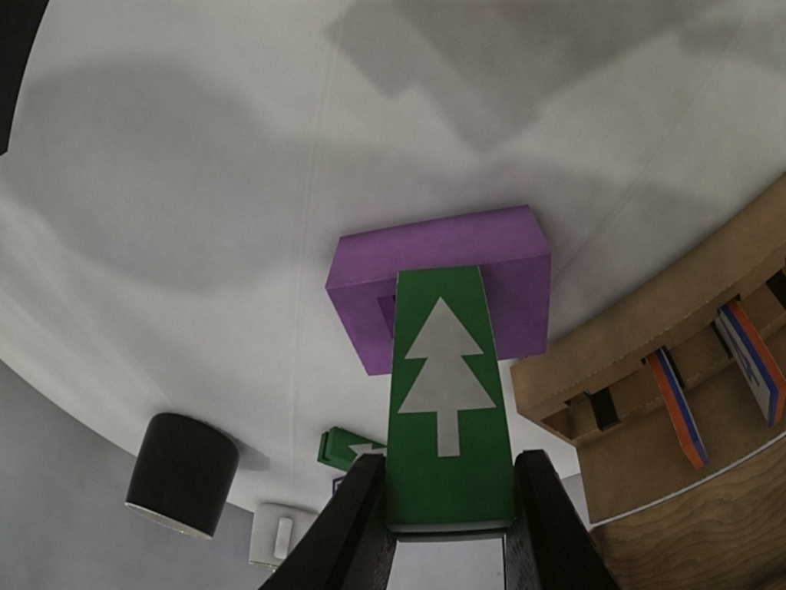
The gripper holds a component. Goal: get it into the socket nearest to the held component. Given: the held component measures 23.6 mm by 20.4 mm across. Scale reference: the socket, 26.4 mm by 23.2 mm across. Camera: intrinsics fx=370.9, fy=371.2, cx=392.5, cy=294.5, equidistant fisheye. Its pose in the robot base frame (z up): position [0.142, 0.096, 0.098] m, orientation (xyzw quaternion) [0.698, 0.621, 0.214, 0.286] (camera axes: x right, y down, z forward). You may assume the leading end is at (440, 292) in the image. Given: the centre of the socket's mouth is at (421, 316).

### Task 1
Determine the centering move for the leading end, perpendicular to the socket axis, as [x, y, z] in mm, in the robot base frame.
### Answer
[16.3, -7.0, 0.0]
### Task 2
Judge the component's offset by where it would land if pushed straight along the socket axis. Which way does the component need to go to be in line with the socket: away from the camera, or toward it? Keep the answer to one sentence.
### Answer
It needs to go away from the camera.
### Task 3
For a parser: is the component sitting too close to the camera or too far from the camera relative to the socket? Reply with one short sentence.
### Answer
It is too close to the camera.
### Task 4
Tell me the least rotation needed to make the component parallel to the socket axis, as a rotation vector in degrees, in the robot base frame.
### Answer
[1, 0, 0]
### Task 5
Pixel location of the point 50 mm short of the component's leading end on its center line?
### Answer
(448, 445)
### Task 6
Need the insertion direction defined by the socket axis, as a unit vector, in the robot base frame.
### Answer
[0.00, 0.00, -1.00]
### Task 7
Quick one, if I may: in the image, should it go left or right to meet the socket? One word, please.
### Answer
left
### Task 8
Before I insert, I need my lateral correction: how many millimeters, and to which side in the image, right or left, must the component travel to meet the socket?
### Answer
6.1 mm, left
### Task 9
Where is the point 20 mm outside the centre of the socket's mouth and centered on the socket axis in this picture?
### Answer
(421, 361)
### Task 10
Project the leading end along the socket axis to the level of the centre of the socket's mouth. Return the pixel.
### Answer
(439, 279)
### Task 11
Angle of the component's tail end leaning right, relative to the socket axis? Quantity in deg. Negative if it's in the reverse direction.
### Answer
+1
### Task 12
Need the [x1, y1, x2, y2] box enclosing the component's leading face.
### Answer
[397, 263, 478, 318]
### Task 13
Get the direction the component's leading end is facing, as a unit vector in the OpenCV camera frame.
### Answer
[0.05, -0.67, 0.74]
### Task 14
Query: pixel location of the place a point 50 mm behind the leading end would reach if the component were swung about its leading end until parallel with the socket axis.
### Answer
(446, 444)
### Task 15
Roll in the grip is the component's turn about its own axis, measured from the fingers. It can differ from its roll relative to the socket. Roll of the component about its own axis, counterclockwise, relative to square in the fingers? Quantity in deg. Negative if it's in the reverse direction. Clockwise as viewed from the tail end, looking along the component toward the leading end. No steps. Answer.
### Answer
-1
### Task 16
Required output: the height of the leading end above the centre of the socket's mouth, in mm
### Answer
6.5 mm
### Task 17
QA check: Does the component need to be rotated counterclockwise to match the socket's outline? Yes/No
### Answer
Yes
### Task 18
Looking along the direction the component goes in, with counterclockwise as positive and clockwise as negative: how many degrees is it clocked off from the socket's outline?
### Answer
-6°
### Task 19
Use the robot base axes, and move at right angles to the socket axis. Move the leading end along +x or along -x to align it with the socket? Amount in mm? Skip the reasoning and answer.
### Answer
+x, 16.3 mm
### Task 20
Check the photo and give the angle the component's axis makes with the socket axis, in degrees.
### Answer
1 degree
